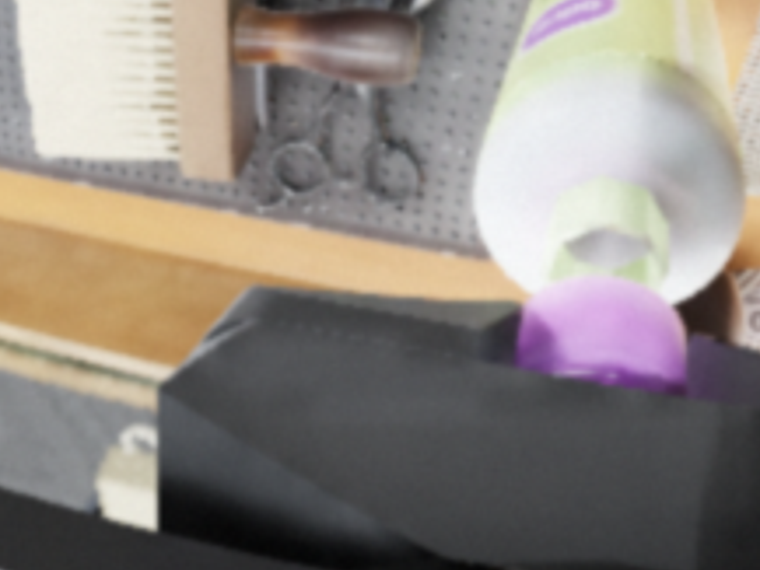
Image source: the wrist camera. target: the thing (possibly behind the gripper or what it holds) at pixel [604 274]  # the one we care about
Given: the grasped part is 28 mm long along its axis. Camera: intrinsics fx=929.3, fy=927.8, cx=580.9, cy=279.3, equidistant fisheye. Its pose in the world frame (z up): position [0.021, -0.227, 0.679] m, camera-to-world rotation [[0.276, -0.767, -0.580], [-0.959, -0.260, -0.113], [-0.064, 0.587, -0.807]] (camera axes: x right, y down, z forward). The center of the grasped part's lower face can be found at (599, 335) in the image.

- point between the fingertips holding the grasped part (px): (598, 357)
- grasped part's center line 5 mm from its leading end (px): (597, 358)
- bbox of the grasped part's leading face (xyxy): [513, 271, 685, 391]
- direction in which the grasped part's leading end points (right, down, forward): [0.06, -0.68, 0.73]
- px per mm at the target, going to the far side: 4.7
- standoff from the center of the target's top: 15.9 mm
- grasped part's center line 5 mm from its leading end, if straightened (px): (597, 355)
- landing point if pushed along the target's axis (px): (603, 276)
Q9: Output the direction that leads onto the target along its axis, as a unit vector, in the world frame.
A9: [0.00, 0.00, -1.00]
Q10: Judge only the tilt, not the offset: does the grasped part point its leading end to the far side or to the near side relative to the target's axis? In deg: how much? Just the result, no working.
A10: near side, 6.7°
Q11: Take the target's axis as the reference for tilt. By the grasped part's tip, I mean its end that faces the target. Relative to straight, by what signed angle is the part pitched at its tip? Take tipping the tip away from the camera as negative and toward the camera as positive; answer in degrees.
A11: +6.7°
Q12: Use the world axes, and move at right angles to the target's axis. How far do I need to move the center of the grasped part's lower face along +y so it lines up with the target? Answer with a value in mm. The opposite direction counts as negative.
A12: 0.0
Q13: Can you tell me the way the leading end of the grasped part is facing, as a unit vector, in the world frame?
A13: [0.11, 0.04, -0.99]
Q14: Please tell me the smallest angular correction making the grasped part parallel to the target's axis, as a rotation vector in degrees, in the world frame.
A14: [-2, 6, 0]
